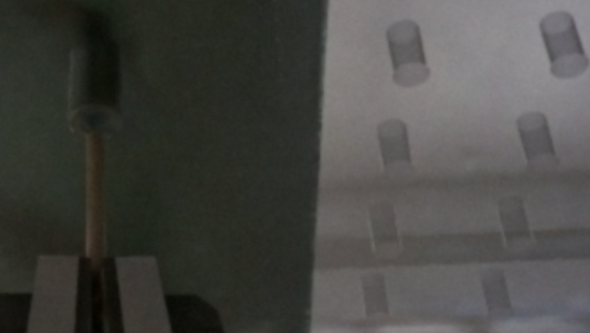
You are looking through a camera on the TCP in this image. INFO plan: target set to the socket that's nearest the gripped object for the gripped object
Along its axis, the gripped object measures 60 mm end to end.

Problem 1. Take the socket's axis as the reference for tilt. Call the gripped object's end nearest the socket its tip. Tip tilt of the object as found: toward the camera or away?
As found, the tip is tilted 13° away from the camera.

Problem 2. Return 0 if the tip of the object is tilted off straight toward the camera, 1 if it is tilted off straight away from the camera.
1

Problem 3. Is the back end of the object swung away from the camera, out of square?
No
